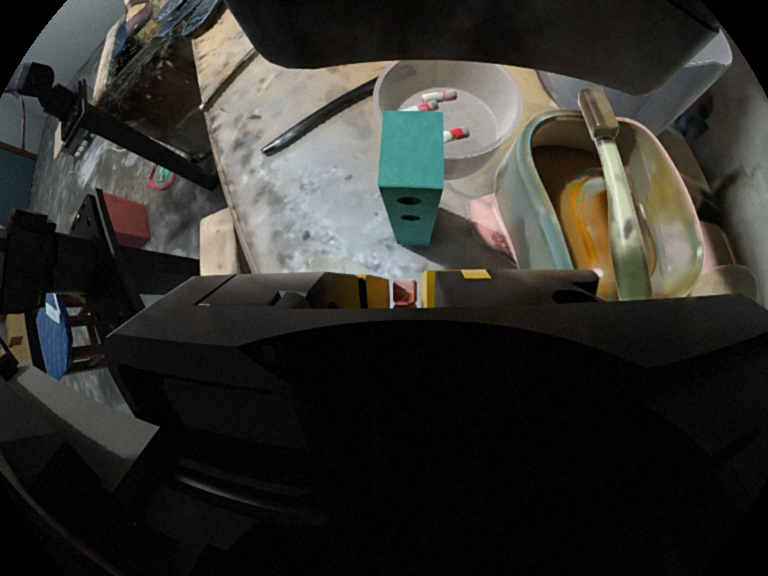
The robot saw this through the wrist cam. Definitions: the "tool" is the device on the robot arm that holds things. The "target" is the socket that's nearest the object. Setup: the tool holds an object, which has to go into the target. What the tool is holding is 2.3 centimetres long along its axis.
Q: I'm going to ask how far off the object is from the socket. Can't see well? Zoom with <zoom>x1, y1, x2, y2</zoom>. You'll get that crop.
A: <zoom>320, 190, 480, 350</zoom>
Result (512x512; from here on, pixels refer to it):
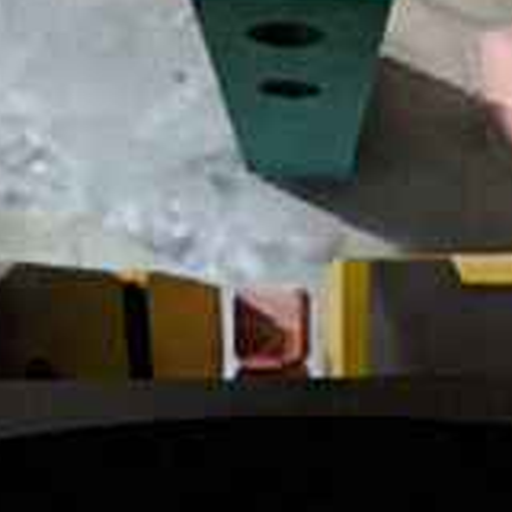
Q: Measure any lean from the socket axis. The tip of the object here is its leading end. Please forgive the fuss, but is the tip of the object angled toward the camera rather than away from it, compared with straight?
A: Yes
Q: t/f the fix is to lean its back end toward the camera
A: true
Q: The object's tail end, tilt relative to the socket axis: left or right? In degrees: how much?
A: 4 deg right
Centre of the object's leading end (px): [271, 287]
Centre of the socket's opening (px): [285, 35]
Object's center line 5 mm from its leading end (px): [272, 334]
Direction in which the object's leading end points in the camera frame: [-0.02, -1.00, -0.08]
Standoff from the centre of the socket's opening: 29 mm
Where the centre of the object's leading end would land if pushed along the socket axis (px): [284, 29]
